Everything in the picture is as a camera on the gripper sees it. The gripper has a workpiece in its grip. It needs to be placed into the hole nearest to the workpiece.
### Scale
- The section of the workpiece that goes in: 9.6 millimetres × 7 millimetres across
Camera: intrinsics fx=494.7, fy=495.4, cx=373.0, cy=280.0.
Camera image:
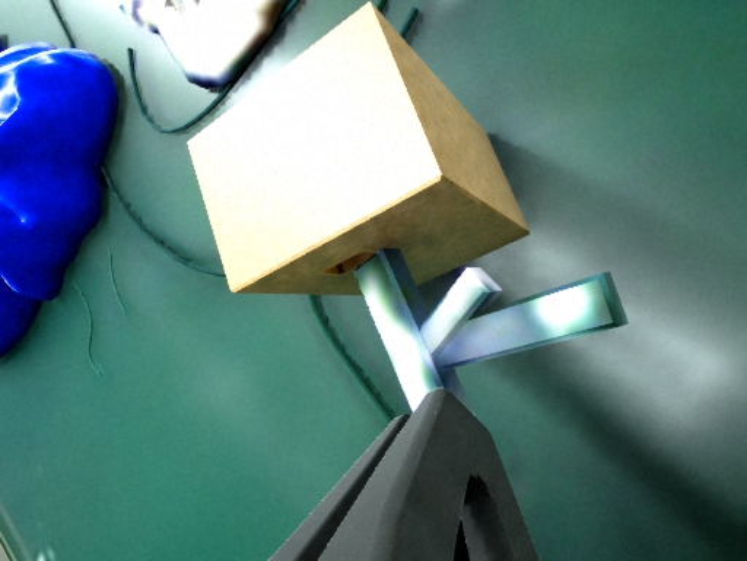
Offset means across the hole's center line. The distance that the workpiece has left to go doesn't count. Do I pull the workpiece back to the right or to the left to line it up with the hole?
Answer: left
